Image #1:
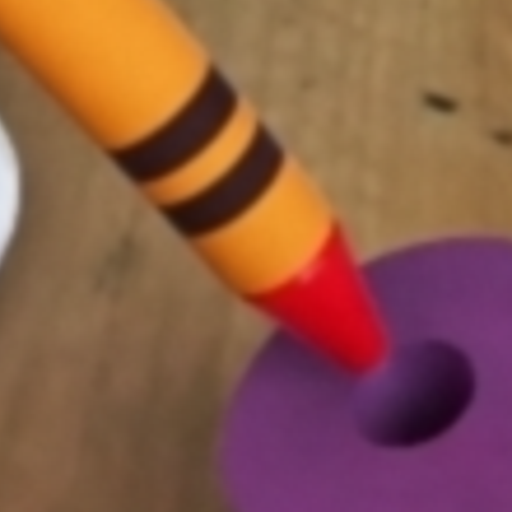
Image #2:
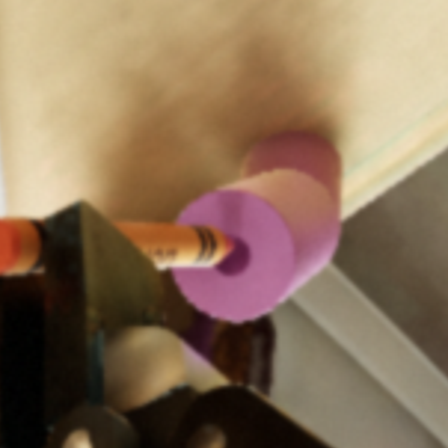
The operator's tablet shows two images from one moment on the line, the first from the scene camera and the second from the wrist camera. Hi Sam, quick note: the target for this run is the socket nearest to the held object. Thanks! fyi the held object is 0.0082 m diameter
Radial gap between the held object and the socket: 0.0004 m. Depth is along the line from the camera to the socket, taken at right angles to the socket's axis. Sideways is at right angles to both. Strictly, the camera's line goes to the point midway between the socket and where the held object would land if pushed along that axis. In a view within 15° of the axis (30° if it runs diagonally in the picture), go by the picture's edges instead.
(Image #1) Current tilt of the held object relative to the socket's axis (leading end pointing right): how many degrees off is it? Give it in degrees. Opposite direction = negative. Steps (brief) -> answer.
Leading end at [370, 358]
20 mm back along its center line: [191, 144]
If it were straight, that would be at [237, 133]
The difference has a component of 45.8 px left
At about 17.25 px/mm, that's 45.8 / 17.25 = 2.7 mm
Its tail end leans asin(2.7 / 20) = 8° that way, so its leading end points right
=> 8

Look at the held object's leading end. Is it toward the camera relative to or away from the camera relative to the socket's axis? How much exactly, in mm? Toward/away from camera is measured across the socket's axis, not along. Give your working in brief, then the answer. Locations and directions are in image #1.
Image #1: leading end at [370, 358], socket at [412, 392]
Image #2: leading end at [226, 245], socket at [230, 255]
Let g be the gap along the axis, d the offset away from image #1's camera, and s the offset to the right in image #1
s ≈ -1.4 mm
In image #1 it looks 3.3 mm out along the axis: 0.7 g + 0.71 d + 0.01 s = 3.3
In image #2 it looks -0.3 mm out along the axis: 0.34 g - 0.79 d - 0.51 s = -0.3
Solving: g = 2.4 mm, d = 2.3 mm
=> Away, 2.3 mm

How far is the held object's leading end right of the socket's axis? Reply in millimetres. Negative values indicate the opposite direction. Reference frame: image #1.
-1.4

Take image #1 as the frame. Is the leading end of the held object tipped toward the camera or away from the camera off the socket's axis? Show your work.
If it were straight, the held object would be seen about 47° from end-on
It's seen about 53° from end-on
Its tail end leans 53 - 47 = 6° away from the camera, so its leading end points toward the camera
=> Toward
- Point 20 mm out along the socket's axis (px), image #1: [288, 170]
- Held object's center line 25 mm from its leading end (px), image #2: [179, 245]
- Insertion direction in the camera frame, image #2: [0.48, -0.14, 0.86]
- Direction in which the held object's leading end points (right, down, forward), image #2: [0.54, 0.01, 0.84]
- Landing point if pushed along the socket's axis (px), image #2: [230, 243]
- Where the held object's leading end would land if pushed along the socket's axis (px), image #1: [383, 381]
